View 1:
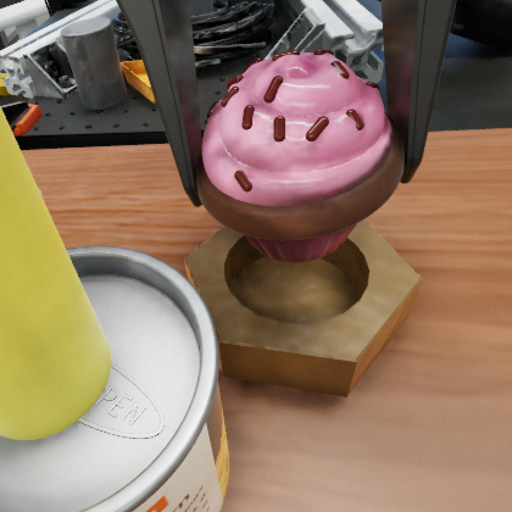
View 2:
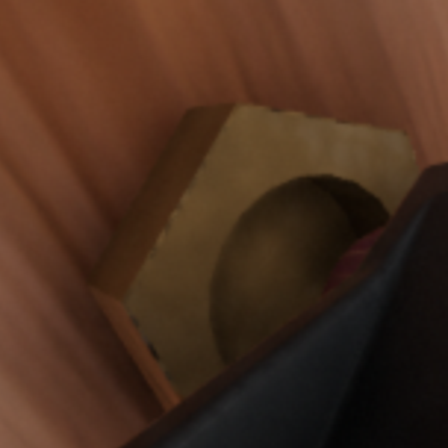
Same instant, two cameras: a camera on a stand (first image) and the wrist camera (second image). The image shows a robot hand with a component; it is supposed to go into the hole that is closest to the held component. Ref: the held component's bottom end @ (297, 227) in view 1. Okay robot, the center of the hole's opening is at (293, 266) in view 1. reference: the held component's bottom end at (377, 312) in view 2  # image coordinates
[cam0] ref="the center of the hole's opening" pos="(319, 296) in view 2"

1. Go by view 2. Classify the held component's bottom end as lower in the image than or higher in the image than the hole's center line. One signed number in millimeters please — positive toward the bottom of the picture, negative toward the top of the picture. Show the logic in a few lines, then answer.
Leading end at (377, 312), hole at (319, 296)
Gap along the axis ≈ 17.6 mm
Pushed straight in, it lands at (319, 294)
Its miss has a component of 2.3 px toward the top of the picture
Scale that way ≈ 5.19 px/mm
Offset = 2.3 / 5.19 = 0.4 mm
Final answer: -0.4
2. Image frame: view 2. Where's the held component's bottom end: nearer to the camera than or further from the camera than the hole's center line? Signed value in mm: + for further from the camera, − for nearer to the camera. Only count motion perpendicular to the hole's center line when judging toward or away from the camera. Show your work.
View 2: leading end at (377, 312), hole at (319, 296)
View 1: leading end at (297, 227), hole at (293, 266)
Let g be the gap along the axis, d the offset away from view 2's camera, and s the offset downward in view 2
s ≈ -0.4 mm
In view 2 it looks 10.3 mm out along the axis: 0.59 g + 0.81 d = 10.3
In view 1 it looks 11.9 mm out along the axis: 0.69 g - 0.49 d + 0.53 s = 11.9
Solving: g = 17.5 mm, d = 0.0 mm
Final answer: 0.0
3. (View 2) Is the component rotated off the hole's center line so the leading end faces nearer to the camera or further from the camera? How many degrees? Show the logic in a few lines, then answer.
If it were straight, the component would be seen about 42° from end-on
It's seen about 49° from end-on
Its rear end leans 49 - 42 = 7° further from the camera, so its leading end points nearer to the camera
Final answer: 7° nearer
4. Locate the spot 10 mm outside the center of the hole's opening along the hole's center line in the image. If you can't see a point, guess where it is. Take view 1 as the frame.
(295, 245)
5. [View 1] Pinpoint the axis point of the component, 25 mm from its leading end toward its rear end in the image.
(292, 159)
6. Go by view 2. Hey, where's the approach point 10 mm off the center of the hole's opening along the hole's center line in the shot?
(350, 306)
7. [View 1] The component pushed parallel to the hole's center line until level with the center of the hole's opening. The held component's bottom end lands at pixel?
(294, 267)
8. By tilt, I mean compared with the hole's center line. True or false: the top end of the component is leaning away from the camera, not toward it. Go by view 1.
False
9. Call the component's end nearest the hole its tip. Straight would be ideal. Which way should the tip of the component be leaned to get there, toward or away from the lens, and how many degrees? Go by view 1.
Toward the lens, 5°
